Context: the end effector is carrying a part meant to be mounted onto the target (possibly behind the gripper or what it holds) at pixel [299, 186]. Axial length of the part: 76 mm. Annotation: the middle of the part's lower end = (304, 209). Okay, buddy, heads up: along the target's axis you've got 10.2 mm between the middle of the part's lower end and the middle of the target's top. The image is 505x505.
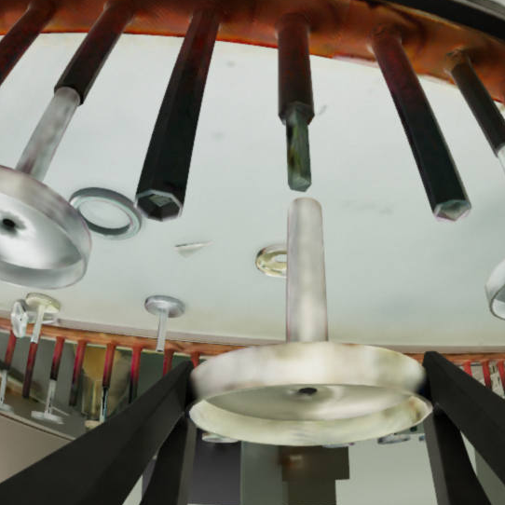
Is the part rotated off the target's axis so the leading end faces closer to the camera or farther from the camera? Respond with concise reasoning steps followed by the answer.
Leading end at (304, 209)
50 mm back along its center line: (306, 335)
If it were straight, that would be at (307, 342)
The difference has a component of 6.0 px closer to the camera
At about 1.1 px/mm, that's 6.0 / 1.1 = 5.5 mm
Its rear end leans asin(5.5 / 50) = 6° that way, so its leading end points farther from the camera
So: farther

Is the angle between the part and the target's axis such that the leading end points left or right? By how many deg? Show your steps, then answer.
Leading end at (304, 209)
50 mm back along its center line: (306, 335)
If it were straight, that would be at (307, 342)
The difference has a component of 0.5 px left
At about 3.38 px/mm, that's 0.5 / 3.38 = 0.1 mm
Its rear end leans asin(0.1 / 50) = 0° that way
So: 0 deg

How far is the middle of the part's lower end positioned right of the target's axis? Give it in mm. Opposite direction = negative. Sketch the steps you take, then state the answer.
Leading end at (304, 209), target at (299, 186)
Gap along the axis ≈ 10.2 mm
Pushed straight on, it lands at (304, 187)
Its miss has a component of 4.4 px right
Scale that way ≈ 2.68 px/mm
Offset = 4.4 / 2.68 = 1.6 mm
So: 1.6

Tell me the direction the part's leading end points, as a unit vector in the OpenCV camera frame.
[-0.02, -0.80, 0.60]

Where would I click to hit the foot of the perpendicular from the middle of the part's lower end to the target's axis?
(299, 207)
